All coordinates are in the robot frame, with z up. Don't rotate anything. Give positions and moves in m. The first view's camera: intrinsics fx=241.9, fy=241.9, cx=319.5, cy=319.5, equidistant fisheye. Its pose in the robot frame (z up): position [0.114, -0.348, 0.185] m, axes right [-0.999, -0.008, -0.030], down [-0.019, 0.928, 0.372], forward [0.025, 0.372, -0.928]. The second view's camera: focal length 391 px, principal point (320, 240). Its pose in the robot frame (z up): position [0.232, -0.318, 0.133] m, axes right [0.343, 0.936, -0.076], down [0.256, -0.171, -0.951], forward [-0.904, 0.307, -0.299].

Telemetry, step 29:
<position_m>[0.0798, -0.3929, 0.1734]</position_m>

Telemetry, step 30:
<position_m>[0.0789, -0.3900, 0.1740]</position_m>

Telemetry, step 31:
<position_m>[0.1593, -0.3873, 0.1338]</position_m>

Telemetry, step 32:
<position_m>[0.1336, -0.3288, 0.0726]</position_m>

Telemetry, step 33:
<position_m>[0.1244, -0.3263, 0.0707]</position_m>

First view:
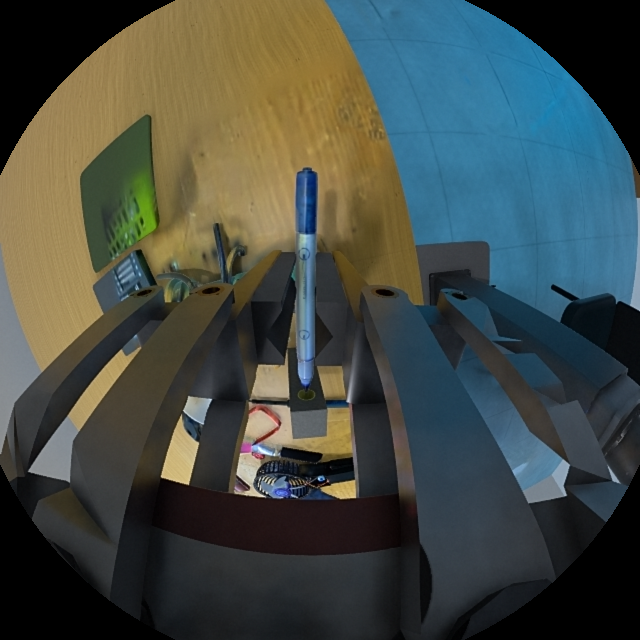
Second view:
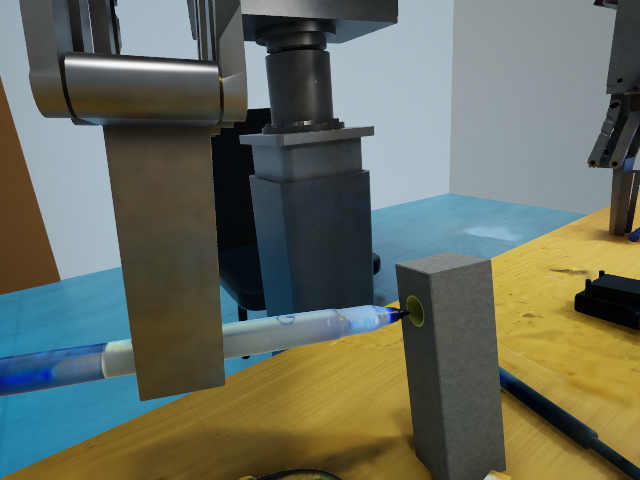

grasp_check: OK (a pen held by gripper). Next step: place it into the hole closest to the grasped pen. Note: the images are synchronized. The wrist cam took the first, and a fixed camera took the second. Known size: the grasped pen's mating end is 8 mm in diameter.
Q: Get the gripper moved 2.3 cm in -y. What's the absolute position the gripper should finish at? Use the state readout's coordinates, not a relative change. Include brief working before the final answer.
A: Now at [0.1244, -0.3263, 0.0707]
Move by [0.0000, -0.0230, 0.0000]
x: 0.1244 + 0.0000 = 0.1244
y: -0.3263 - 0.0230 = -0.3493
z: 0.0707 + 0.0000 = 0.0707
Answer: [0.1244, -0.3493, 0.0707]
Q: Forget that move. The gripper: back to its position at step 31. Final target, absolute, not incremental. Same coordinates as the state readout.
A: [0.1593, -0.3873, 0.1338]
